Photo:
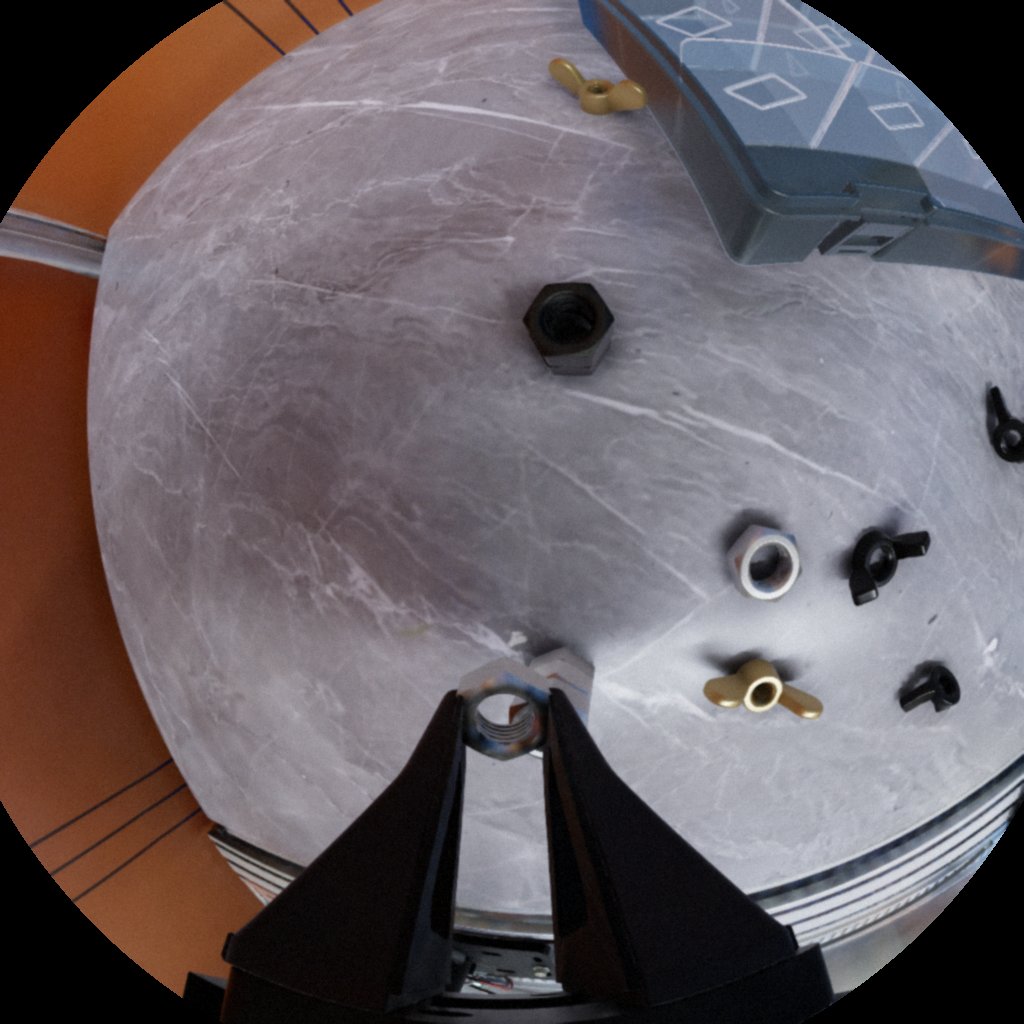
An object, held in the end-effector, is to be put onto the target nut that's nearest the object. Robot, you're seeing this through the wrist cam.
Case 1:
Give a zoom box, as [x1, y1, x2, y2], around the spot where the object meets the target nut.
[370, 530, 630, 790]
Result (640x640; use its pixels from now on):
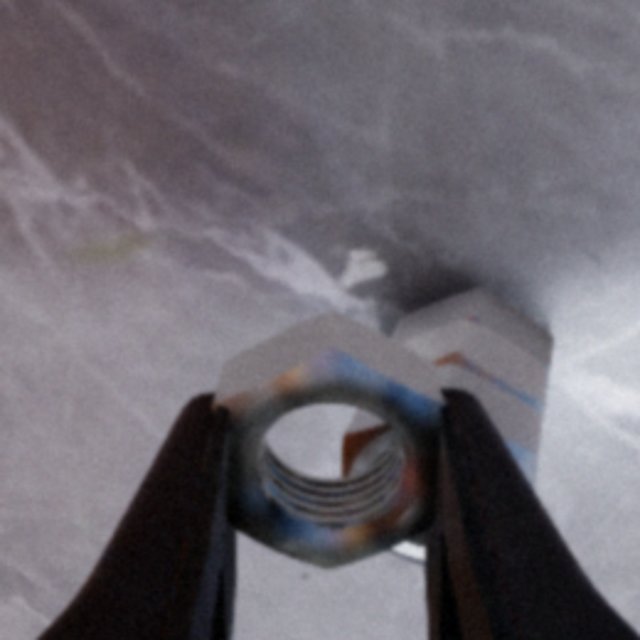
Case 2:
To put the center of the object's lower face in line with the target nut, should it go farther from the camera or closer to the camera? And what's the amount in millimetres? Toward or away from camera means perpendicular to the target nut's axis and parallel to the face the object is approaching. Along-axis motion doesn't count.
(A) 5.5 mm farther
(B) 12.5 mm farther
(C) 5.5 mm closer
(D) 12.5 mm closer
B
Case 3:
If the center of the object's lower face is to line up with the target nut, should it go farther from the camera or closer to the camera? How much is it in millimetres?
Farther, 12.5 mm
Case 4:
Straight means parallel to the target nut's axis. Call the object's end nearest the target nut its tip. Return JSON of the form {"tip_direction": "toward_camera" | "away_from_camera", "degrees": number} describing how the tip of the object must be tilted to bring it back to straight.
{"tip_direction": "toward_camera", "degrees": 9}
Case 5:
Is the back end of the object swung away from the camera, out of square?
No
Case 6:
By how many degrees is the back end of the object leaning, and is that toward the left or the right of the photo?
14°, toward the right.
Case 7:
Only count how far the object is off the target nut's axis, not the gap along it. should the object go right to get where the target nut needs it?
yes
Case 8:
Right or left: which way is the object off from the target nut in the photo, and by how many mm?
Left, 14.4 mm
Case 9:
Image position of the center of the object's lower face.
x=329, y=416
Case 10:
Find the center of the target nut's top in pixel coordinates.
x=433, y=497
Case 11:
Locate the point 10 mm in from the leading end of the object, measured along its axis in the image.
x=330, y=461
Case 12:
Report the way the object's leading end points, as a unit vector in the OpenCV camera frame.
[-0.03, -0.02, 1.00]
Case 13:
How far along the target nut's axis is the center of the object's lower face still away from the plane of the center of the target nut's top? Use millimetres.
8.8 mm
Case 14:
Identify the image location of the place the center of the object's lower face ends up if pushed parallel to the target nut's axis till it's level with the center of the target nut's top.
x=349, y=378
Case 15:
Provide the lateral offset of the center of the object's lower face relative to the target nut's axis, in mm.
19.1 mm
